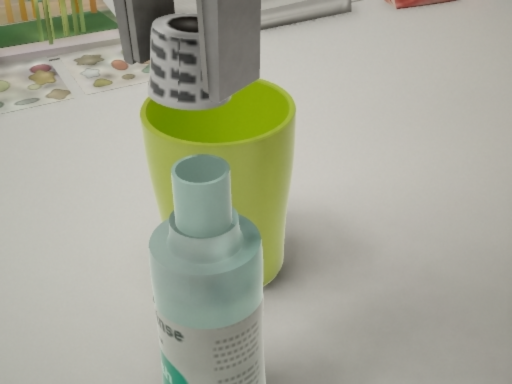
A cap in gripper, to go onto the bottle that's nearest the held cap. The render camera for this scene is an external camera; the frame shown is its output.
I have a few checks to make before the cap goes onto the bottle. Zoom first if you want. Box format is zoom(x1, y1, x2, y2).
zoom(100, 10, 330, 240)
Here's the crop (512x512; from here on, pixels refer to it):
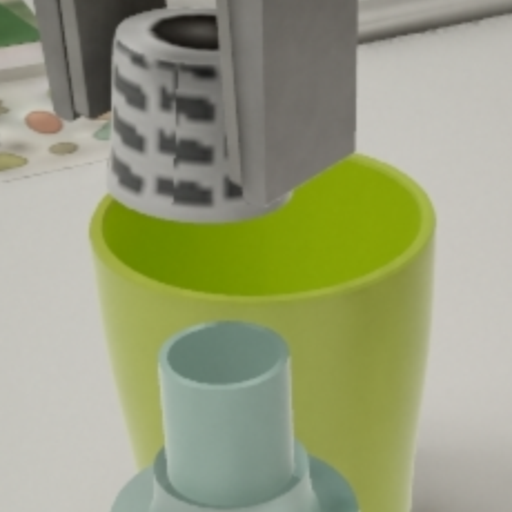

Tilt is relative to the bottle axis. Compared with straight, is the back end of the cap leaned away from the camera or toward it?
Away from the camera

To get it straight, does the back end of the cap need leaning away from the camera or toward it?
Toward the camera

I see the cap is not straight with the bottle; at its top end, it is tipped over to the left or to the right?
It is tipped to the right.

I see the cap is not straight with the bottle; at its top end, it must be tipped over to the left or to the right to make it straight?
It must be tipped to the left.

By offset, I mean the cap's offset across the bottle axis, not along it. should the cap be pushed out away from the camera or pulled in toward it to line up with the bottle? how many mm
pulled in toward the camera, 6 mm

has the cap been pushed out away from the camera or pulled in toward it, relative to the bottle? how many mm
pushed out away from the camera, 6 mm

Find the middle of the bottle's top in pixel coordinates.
[223, 354]

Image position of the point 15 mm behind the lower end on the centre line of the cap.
[202, 87]

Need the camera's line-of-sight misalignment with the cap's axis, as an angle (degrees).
67

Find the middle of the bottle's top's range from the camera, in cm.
27.7 cm

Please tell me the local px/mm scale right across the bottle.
6.6

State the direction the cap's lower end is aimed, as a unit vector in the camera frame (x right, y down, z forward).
[-0.07, 0.87, 0.50]

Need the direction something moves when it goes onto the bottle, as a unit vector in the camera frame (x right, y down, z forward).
[0.02, 0.84, 0.55]

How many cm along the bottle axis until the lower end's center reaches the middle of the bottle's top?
2.6 cm

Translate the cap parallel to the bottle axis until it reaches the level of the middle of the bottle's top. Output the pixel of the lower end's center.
[209, 334]

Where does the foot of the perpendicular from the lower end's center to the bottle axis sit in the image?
[214, 202]
